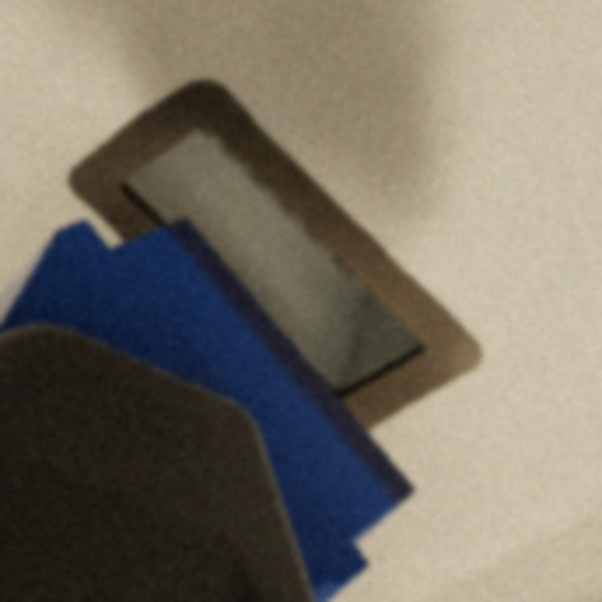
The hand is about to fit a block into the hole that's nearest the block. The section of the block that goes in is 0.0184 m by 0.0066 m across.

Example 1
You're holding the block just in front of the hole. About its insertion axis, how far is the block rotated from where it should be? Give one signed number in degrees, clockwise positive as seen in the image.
-11°
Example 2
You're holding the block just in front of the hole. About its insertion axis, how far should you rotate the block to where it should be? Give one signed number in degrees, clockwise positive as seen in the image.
+11°
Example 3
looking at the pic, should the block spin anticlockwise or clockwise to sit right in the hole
clockwise
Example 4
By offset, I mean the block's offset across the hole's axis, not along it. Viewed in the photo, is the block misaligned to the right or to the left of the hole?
Right
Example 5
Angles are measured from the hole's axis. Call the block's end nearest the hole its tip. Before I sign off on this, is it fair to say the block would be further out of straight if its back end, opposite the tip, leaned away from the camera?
No
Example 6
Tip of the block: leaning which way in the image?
Right
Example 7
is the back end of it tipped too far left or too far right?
left
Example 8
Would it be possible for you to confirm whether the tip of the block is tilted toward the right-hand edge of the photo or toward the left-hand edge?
It is tilted toward the right-hand edge.
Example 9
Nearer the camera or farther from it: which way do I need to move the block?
Farther from it.
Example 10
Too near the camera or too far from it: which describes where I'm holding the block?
Too near the camera.
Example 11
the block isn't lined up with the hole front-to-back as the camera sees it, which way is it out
forward, toward the camera
